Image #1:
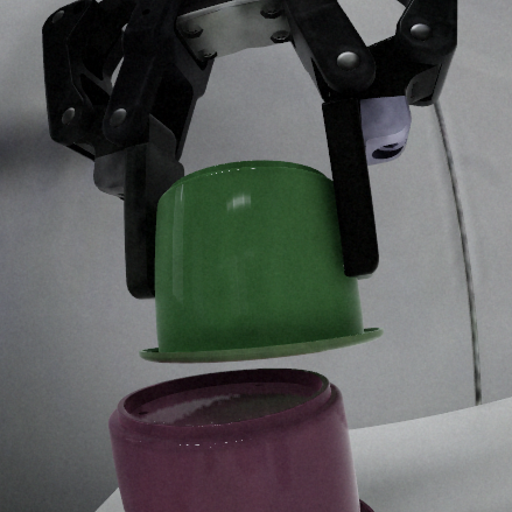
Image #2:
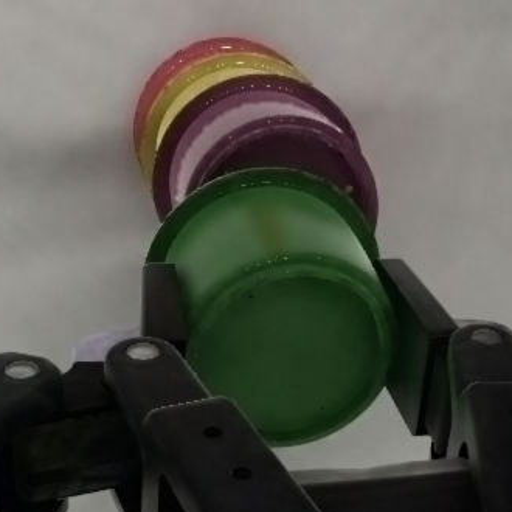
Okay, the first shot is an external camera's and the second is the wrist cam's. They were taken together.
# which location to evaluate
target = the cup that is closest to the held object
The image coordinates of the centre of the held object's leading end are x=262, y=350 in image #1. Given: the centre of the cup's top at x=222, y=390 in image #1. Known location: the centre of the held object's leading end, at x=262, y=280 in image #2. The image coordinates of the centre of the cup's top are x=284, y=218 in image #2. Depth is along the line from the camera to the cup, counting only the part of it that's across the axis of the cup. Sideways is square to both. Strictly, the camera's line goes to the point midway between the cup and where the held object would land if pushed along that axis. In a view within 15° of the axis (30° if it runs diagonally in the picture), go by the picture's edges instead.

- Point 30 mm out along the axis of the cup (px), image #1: x=205, y=241
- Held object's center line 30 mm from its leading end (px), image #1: x=250, y=221
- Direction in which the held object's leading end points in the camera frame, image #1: [0.10, 0.98, -0.18]
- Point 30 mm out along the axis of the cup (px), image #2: x=311, y=260
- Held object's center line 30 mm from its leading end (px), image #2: x=285, y=345
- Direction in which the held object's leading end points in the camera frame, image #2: [0.00, -0.29, 0.96]
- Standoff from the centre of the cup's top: 5.7 mm
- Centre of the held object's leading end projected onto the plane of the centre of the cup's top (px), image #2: x=258, y=272
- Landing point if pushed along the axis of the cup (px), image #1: x=265, y=374
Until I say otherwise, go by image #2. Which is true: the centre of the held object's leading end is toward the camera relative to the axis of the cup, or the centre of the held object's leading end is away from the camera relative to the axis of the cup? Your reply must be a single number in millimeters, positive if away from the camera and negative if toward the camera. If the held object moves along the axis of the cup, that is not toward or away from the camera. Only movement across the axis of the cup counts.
8.6
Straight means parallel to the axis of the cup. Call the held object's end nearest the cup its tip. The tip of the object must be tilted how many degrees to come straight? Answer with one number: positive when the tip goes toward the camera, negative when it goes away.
-4.6°
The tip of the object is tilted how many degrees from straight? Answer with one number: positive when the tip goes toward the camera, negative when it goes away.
+4.6°
